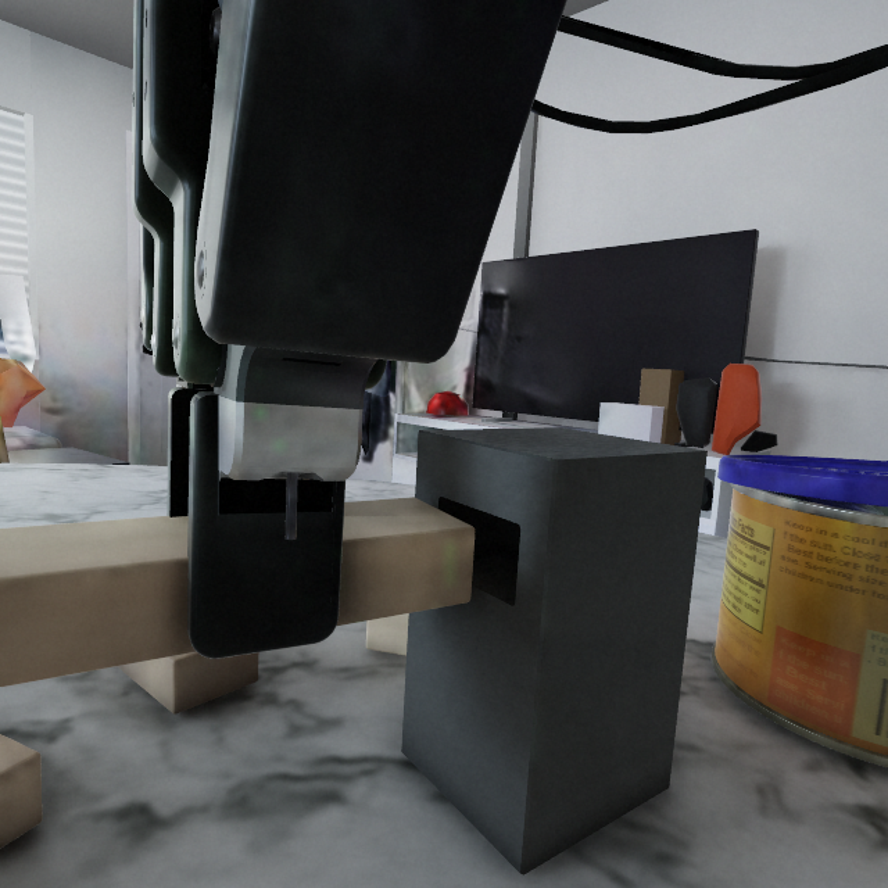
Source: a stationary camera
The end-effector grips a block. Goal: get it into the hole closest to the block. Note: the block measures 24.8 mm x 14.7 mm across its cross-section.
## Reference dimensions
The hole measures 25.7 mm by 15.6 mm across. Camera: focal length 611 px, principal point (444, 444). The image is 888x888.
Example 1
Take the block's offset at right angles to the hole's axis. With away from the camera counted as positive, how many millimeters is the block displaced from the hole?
5.1 mm
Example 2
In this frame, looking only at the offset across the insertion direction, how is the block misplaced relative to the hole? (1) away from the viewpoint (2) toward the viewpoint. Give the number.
1
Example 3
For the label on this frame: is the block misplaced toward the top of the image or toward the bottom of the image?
Top
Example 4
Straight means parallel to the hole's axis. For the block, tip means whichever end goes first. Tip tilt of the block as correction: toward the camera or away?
As correction, the tip should be tilted 6° away from the camera.
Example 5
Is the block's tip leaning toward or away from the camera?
It's leaning toward the camera.
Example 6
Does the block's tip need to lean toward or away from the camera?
It needs to lean away from the camera.
